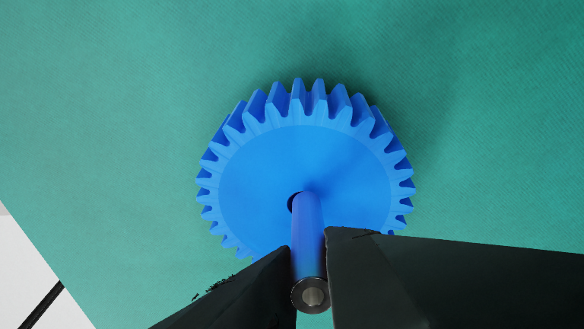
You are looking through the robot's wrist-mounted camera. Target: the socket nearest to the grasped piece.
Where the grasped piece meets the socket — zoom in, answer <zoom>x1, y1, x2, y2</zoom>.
<zoom>210, 149, 390, 329</zoom>
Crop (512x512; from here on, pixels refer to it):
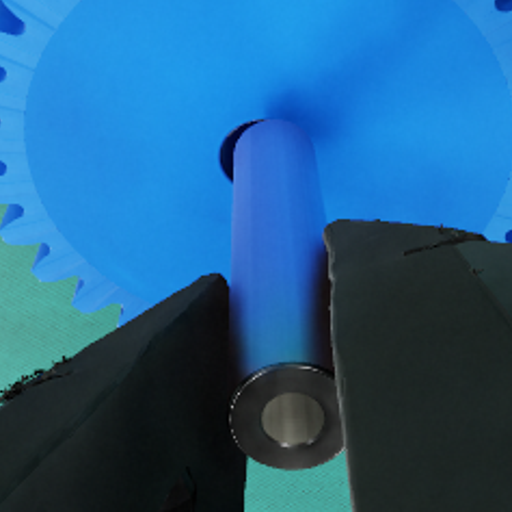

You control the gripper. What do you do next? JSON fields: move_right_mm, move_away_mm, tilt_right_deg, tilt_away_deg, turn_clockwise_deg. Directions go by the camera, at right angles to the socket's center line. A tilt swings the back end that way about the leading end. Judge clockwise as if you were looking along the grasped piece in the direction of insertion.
{"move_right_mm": -1.3, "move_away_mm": 5.1, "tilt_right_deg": -2, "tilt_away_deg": 11, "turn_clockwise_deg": 0}
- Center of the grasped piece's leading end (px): [274, 155]
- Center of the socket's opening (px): [266, 158]
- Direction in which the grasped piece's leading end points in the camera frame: [0.01, -0.32, 0.95]
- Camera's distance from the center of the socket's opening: 13.7 cm
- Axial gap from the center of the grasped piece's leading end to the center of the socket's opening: 6 mm
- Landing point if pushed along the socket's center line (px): [274, 132]
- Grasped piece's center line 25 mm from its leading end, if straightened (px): [273, 279]
